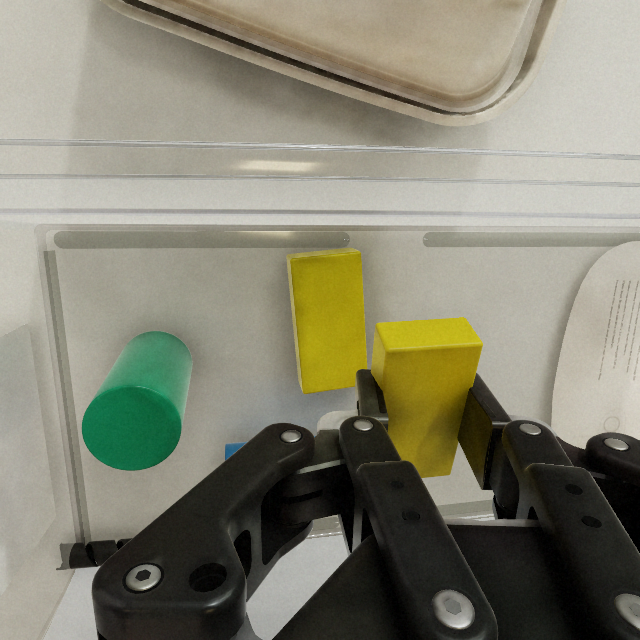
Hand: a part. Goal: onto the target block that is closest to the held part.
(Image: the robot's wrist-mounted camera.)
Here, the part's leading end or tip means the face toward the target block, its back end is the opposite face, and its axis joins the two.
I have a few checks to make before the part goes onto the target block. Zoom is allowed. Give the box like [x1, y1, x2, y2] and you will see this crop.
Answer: [150, 220, 500, 570]
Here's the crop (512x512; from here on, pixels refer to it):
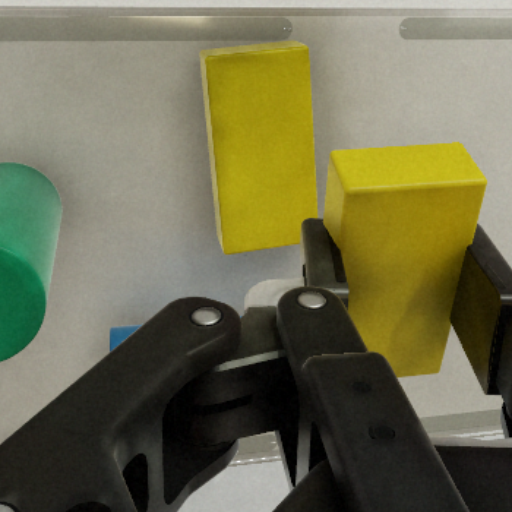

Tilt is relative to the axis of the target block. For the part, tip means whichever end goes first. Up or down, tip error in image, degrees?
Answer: Up 18°

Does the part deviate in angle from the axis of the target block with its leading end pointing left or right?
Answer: Right

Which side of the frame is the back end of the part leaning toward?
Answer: Left

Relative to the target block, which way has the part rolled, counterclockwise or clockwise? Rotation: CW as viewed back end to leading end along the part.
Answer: Clockwise

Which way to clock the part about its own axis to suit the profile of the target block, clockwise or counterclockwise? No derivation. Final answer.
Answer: Counterclockwise

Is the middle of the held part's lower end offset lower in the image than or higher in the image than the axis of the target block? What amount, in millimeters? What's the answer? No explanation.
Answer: 12 mm lower

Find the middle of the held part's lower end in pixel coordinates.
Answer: (379, 248)

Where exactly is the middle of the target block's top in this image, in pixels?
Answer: (265, 154)

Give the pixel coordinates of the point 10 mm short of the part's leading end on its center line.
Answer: (392, 278)

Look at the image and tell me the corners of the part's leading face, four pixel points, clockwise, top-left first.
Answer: (328, 148), (462, 139), (420, 329), (310, 340)

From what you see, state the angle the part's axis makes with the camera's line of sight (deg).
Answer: 46

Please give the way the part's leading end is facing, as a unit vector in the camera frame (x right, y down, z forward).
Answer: [-0.13, -0.55, 0.82]

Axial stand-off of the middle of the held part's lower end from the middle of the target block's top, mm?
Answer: 44 mm

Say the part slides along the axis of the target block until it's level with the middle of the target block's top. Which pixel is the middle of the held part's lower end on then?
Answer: (325, 188)
